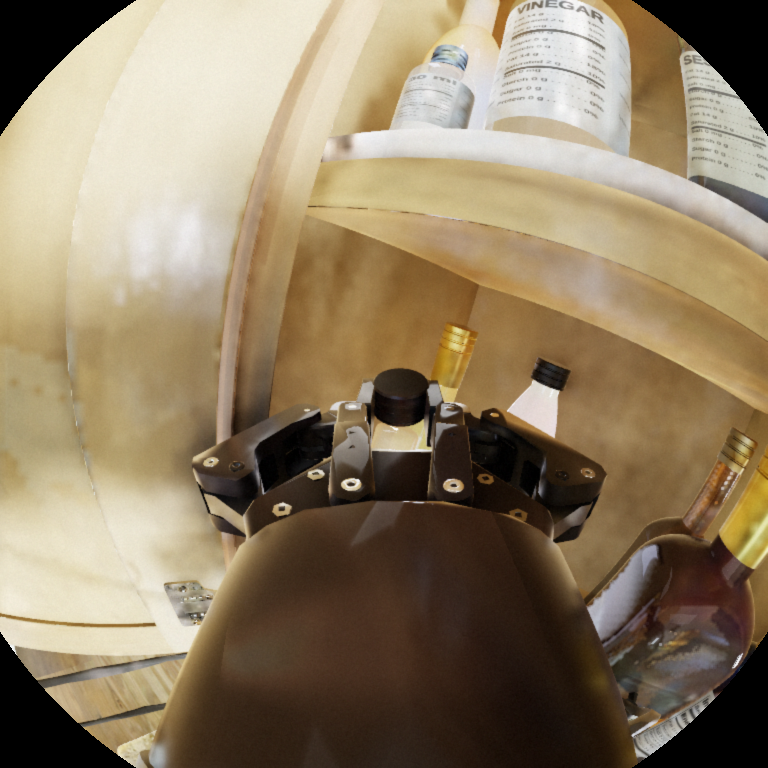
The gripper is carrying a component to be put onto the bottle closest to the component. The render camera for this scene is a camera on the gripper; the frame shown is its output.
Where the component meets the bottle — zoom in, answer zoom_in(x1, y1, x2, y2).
zoom_in(330, 380, 430, 480)
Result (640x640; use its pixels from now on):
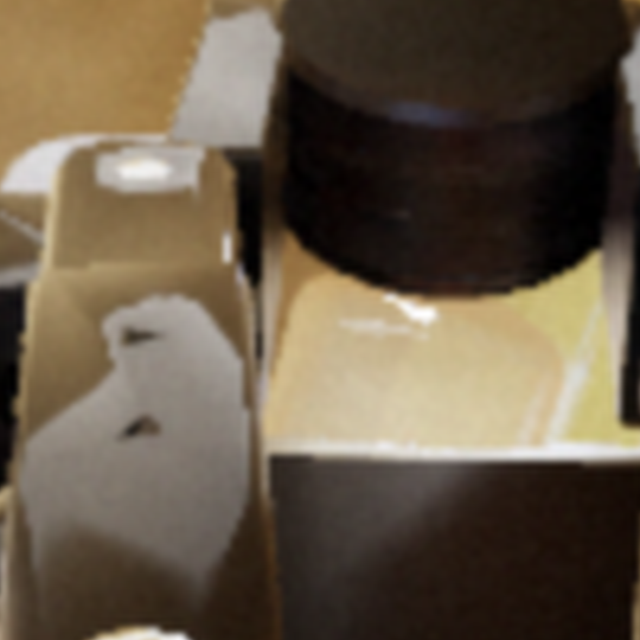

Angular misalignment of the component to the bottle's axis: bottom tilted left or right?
Right

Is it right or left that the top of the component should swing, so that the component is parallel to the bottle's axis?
Right

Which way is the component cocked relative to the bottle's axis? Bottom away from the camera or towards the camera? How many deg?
Away, 15°

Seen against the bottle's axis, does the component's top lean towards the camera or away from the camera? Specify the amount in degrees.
Towards, 15°

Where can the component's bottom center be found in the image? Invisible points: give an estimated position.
[448, 189]

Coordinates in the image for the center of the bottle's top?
[430, 338]

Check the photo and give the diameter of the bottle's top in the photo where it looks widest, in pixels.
282 px

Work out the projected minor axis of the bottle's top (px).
127 px

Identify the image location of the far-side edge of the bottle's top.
[447, 280]

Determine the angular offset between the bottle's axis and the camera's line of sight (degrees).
63°

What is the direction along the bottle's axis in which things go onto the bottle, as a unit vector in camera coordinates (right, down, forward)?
[-0.25, 0.91, 0.32]

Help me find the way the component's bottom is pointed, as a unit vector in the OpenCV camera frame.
[0.00, 0.84, 0.54]

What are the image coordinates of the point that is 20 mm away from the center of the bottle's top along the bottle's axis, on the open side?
[492, 136]

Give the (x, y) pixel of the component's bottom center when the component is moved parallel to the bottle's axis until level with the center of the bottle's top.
[404, 332]

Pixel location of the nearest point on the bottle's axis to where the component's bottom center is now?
[474, 196]

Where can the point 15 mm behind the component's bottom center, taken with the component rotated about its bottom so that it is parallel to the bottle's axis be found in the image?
[496, 29]

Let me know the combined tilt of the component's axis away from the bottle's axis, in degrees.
19°
